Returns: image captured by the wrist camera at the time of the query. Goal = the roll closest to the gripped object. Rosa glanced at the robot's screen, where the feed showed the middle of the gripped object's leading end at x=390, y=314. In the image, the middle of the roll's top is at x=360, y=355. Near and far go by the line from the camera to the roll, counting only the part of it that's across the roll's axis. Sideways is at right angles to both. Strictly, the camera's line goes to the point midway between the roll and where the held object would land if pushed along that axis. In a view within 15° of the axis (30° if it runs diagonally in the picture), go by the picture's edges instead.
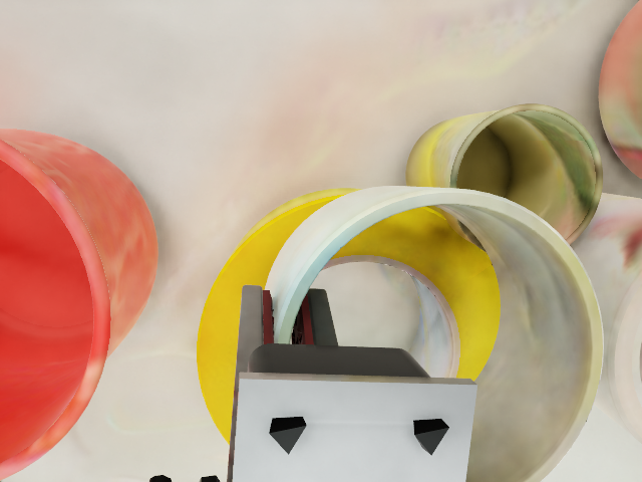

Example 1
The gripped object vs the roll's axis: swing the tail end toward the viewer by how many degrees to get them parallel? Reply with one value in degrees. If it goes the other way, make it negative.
-1.1

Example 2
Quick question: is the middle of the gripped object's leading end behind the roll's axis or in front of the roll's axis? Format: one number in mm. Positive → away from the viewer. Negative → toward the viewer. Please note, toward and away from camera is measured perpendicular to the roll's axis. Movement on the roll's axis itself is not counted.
-22

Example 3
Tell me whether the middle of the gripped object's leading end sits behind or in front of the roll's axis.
in front

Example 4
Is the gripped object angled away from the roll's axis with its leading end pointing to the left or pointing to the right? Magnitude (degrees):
left, 5.2 deg

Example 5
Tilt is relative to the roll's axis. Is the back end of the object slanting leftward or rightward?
It slants rightward.

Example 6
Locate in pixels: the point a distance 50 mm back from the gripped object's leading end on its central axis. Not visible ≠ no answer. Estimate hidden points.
x=440, y=358

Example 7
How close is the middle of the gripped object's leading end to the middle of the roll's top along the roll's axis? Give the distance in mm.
33 mm

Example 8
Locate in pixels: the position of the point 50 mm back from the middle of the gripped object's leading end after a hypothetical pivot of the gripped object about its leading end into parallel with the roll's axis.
x=426, y=369

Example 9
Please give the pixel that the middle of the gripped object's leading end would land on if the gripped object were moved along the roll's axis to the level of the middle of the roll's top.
x=374, y=291
